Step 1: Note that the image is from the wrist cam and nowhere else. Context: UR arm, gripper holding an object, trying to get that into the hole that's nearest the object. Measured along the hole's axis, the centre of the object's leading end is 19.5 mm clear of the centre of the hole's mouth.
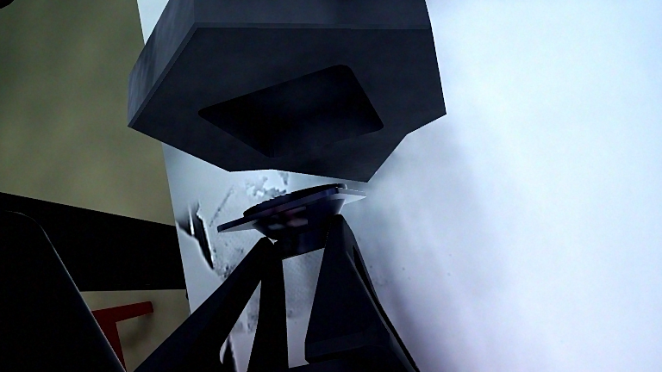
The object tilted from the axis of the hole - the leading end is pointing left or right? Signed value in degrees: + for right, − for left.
-9
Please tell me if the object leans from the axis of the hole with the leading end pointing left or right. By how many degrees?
left, 9°
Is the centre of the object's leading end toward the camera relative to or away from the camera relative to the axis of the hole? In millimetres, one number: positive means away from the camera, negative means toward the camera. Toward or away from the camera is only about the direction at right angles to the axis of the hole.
35.4
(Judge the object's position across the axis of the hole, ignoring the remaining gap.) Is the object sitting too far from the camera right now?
Yes
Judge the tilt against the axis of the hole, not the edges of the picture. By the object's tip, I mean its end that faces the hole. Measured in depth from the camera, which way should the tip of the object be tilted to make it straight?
Away from the camera
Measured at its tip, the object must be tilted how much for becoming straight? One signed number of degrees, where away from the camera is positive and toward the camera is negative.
+7°
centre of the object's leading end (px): (294, 197)
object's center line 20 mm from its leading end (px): (307, 241)
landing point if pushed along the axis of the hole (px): (290, 157)
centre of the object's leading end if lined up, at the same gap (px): (306, 170)
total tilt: 12°
